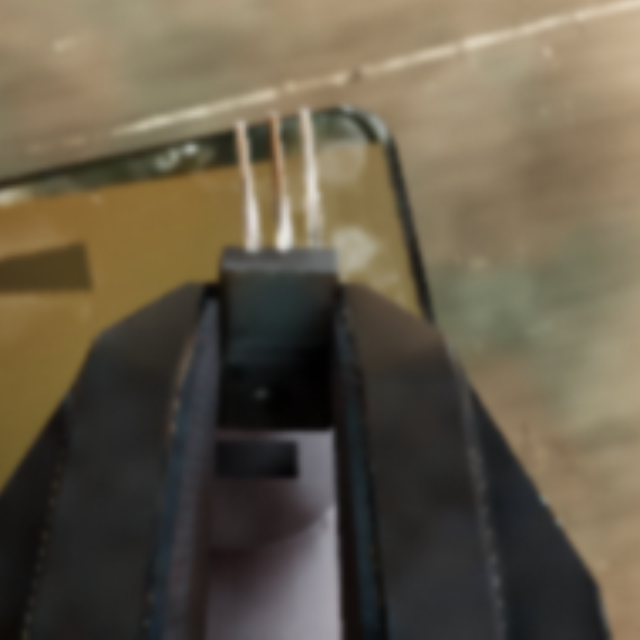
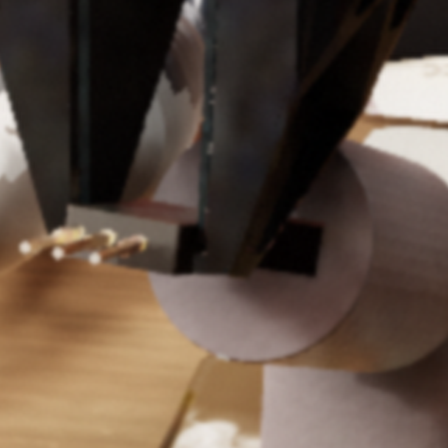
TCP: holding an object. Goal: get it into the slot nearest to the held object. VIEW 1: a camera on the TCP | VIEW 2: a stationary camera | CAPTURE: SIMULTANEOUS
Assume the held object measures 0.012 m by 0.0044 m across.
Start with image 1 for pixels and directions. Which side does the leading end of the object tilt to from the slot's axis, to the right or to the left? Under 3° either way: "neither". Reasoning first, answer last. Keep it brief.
Leading end at [270, 417]
30 mm back along its center line: [272, 129]
If it were straight, that would be at [275, 147]
The difference has a component of 3.2 px to the left
At about 11.45 px/mm, that's 3.2 / 11.45 = 0.3 mm
Its rear end leans asin(0.3 / 30) = 1° that way, so its leading end points to the right
=> neither
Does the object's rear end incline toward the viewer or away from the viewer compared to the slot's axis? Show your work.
Leading end at [270, 417]
30 mm back along its center line: [272, 129]
If it were straight, that would be at [275, 147]
The difference has a component of 19.8 px away from the viewer
At about 5.85 px/mm, that's 19.8 / 5.85 = 3.4 mm
Its rear end leans asin(3.4 / 30) = 7° that way, so its leading end points toward the viewer
=> away
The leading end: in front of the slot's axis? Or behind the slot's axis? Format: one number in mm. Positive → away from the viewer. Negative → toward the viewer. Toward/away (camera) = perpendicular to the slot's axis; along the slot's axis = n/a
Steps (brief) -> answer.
Image 1: leading end at [270, 417], slot at [233, 458]
Image 2: leading end at [200, 233], slot at [256, 240]
Let g be the gap along the axis, d the offset away from image 1's camera, and s the offset to the right in image 1
s ≈ 3.6 mm
In image 1 it looks 3.8 mm out along the axis: 0.73 g + 0.68 d - 0.01 s = 3.8
In image 2 it looks 0.4 mm across the axis (down is positive): 1.0 d + 0.05 s = 0.4
Solving: g = 5.0 mm, d = 0.2 mm
=> 0.2
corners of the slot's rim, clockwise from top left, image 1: [169, 439], [297, 441], [298, 478], [166, 476]
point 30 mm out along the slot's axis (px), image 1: [234, 198]
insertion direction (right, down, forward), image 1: [-0.01, 0.90, 0.44]
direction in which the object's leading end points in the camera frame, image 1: [-0.01, 0.94, 0.34]
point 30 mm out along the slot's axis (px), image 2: [131, 214]
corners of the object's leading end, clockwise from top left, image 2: [146, 199], [263, 220], [256, 267], [139, 246]
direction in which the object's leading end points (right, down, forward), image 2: [0.46, -0.15, 0.88]
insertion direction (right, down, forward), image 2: [0.45, -0.04, 0.89]
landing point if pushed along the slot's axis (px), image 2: [220, 237]
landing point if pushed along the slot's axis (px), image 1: [269, 457]
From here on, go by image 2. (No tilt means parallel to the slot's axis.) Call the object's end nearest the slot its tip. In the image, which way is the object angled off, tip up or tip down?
Tip up
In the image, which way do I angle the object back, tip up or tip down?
Tip down
